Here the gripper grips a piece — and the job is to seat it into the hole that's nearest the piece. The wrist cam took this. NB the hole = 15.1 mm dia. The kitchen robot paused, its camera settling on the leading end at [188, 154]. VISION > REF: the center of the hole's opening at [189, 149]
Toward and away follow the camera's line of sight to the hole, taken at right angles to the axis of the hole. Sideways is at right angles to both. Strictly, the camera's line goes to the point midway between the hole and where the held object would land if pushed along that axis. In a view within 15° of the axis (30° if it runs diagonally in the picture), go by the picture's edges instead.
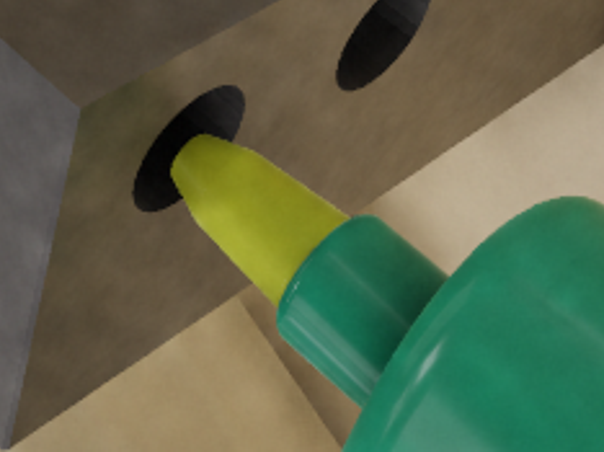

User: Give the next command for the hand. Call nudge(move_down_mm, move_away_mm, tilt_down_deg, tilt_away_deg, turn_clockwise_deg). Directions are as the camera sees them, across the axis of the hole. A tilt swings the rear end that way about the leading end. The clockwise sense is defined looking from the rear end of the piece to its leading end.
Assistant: nudge(-0.5, 5.1, 0, -3, 0)
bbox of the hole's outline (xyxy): [132, 85, 244, 212]
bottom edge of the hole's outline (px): [138, 209]
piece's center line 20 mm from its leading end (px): [350, 294]
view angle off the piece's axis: 69 degrees
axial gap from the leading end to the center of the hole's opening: 2.5 mm
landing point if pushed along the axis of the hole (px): [169, 138]
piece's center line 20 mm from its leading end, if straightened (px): [347, 293]
